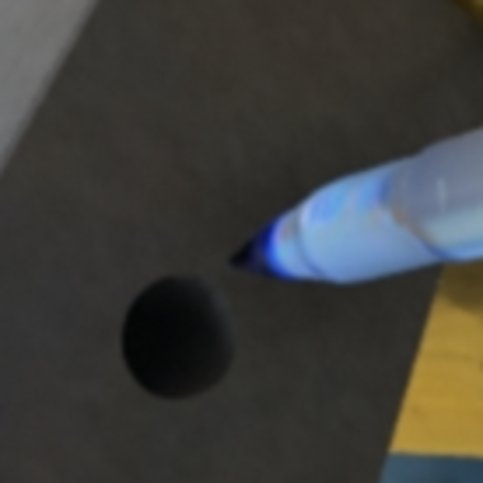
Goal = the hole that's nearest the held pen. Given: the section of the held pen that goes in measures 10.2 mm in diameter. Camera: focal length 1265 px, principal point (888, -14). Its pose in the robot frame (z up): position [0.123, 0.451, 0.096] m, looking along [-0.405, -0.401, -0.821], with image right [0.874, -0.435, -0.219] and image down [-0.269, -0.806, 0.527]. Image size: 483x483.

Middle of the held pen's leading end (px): (230, 263)
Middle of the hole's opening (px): (182, 335)
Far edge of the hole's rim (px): (237, 320)
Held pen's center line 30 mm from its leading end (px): (467, 197)
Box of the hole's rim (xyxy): [121, 273, 238, 399]
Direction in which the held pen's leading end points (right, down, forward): [-0.87, 0.27, 0.42]
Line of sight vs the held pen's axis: 36°
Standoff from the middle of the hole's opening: 4 mm
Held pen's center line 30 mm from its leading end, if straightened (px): (471, 197)
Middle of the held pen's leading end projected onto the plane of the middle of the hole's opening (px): (202, 271)

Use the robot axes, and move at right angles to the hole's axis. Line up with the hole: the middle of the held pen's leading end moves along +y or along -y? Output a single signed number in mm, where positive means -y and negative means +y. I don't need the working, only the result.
3

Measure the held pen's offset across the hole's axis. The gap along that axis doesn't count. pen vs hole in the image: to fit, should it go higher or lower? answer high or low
low

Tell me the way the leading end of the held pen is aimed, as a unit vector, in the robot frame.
[-1.00, -0.01, -0.01]

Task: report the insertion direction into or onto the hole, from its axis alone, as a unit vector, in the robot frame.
[-1.00, 0.00, 0.00]

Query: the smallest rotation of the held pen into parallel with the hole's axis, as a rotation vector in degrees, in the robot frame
[0, 1, -1]

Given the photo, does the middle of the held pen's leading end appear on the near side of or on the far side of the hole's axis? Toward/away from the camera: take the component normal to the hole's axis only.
Far side

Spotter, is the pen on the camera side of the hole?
No

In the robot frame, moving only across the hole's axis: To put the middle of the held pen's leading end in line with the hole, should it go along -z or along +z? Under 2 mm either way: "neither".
+z
